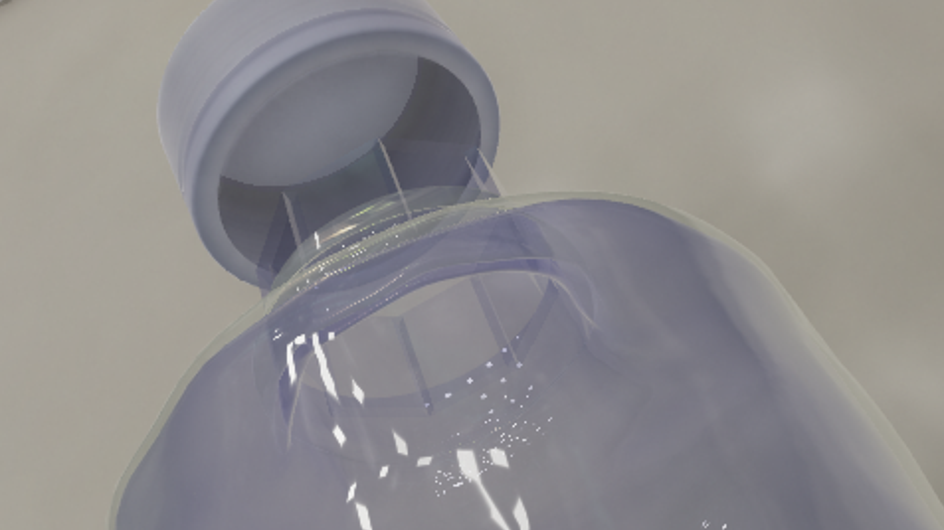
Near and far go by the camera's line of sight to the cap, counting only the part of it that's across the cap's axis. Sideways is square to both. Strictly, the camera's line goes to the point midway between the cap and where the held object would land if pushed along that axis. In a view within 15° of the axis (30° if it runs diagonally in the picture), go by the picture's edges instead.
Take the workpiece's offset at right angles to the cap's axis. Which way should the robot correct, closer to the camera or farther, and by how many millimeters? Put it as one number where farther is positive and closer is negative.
-7.0 mm
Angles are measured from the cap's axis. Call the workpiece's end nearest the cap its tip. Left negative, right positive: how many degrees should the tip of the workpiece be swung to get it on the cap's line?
-9°
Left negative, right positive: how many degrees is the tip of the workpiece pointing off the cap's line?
9°
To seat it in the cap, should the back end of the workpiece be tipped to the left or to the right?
right
